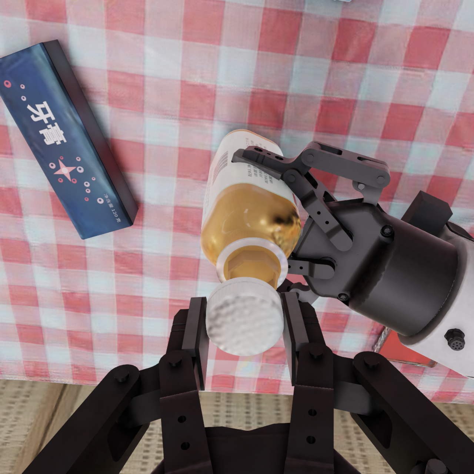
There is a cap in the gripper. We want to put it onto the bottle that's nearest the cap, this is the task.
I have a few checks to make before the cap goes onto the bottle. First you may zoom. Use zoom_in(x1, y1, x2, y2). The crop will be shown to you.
zoom_in(140, 180, 340, 380)
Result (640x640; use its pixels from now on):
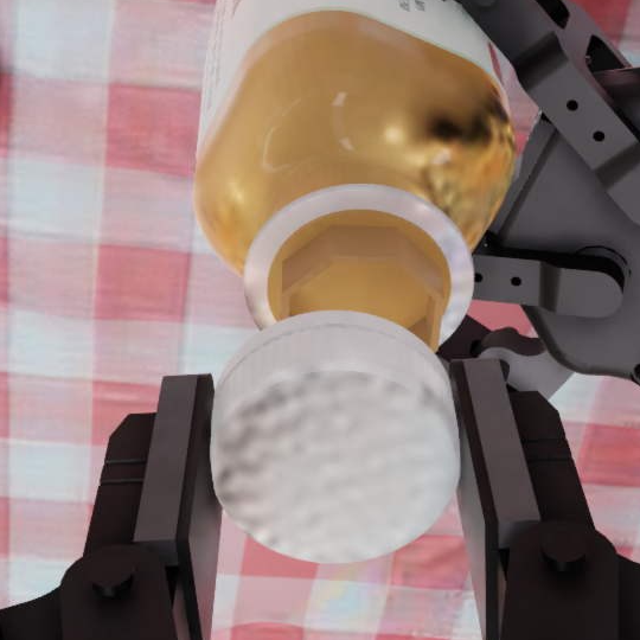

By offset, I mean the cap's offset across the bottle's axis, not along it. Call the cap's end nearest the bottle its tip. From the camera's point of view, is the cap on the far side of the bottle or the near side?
The near side

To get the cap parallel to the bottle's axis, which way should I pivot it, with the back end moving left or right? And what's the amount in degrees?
left, 0.6 deg

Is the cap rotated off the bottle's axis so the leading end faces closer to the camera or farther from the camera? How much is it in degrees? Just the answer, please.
farther, 5.6 deg

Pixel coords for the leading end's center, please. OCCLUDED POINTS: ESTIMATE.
(333, 412)

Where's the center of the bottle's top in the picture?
(360, 322)

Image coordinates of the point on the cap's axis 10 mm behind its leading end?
(335, 455)

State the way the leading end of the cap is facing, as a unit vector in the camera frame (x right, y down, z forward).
[-0.01, -0.44, 0.90]

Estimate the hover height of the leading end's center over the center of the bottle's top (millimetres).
36.1 mm

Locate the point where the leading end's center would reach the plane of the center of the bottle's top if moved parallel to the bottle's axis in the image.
(330, 269)
